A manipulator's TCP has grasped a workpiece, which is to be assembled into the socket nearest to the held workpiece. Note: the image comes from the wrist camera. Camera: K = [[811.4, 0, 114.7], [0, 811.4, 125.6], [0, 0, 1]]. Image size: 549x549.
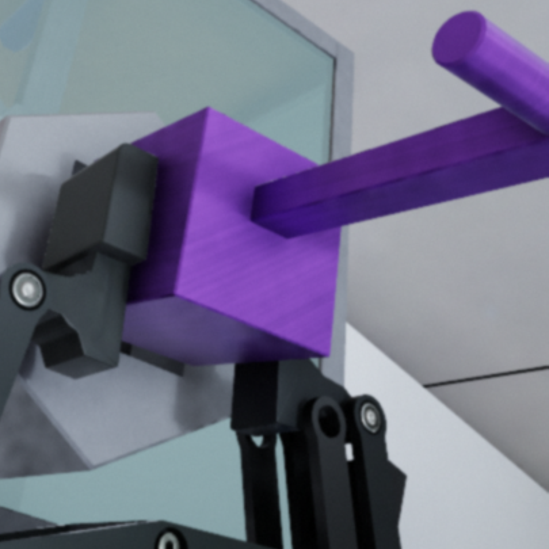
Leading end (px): [143, 262]
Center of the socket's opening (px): [128, 266]
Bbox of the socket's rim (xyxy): [38, 159, 202, 377]
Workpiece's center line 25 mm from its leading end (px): [231, 240]
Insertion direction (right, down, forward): [-0.58, 0.36, 0.73]
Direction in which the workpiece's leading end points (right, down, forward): [-0.54, 0.28, 0.80]
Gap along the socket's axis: 4 mm
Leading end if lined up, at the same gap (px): [139, 262]
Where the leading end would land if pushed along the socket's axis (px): [131, 267]
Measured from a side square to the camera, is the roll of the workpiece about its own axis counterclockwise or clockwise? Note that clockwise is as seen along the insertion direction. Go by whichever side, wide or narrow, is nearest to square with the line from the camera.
Clockwise
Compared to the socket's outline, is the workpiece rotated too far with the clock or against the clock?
against
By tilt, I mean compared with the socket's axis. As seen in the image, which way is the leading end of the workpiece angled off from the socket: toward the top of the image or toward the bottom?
top
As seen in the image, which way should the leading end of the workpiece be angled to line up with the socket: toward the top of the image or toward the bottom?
bottom
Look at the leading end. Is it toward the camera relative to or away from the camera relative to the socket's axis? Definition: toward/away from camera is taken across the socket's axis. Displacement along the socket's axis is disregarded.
Away
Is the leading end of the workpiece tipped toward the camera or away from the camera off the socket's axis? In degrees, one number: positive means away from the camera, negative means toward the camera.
5.1
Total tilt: 6.7 degrees
